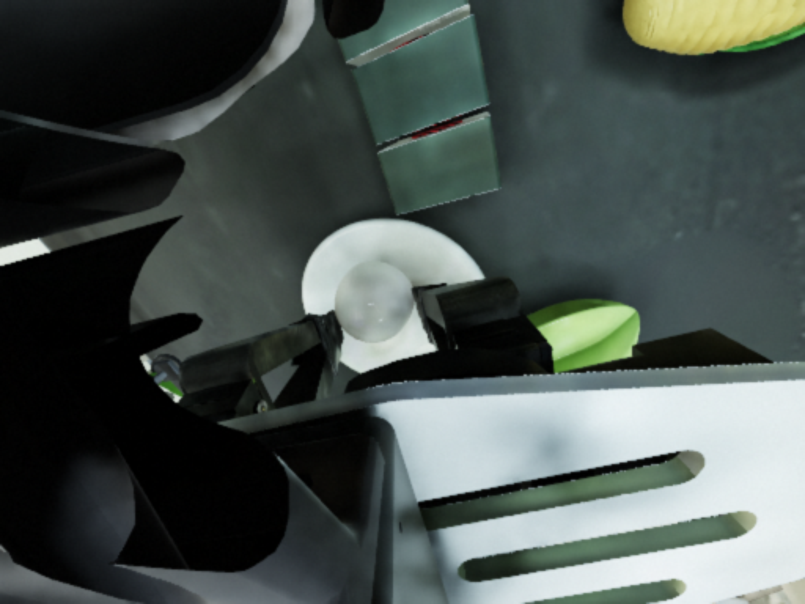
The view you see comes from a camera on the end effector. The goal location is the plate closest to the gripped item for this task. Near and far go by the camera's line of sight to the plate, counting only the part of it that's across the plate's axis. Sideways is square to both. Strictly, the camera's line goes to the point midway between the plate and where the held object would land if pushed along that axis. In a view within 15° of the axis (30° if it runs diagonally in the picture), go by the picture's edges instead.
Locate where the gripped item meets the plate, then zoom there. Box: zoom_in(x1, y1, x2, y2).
zoom_in(180, 80, 600, 500)
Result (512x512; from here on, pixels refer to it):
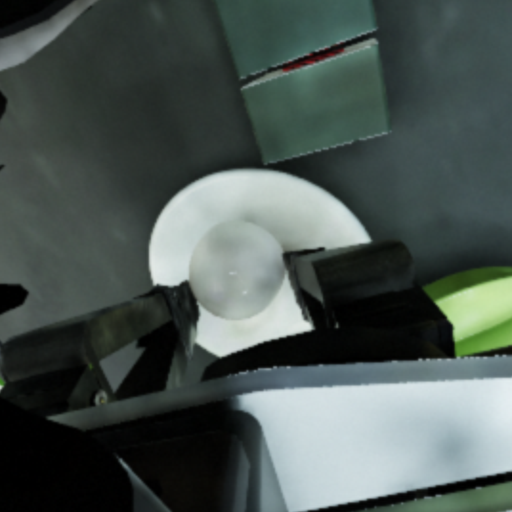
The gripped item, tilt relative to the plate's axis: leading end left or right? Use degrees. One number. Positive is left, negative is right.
2
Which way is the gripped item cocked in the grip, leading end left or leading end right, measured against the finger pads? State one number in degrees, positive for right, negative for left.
12
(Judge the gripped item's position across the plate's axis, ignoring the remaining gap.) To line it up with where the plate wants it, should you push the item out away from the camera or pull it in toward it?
Push out
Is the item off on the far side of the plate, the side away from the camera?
No
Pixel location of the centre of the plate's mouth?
[258, 285]
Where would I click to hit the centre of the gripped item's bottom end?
[240, 262]
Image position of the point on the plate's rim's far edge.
[225, 353]
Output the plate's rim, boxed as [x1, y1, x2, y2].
[158, 186, 365, 364]
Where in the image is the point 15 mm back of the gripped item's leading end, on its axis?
[231, 282]
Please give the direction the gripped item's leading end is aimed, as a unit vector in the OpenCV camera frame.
[0.16, -0.51, 0.84]
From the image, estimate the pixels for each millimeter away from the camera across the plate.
1.9
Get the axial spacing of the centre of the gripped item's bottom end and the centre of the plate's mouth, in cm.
0.1
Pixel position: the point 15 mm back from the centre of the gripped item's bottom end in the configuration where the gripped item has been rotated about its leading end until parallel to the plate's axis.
[230, 282]
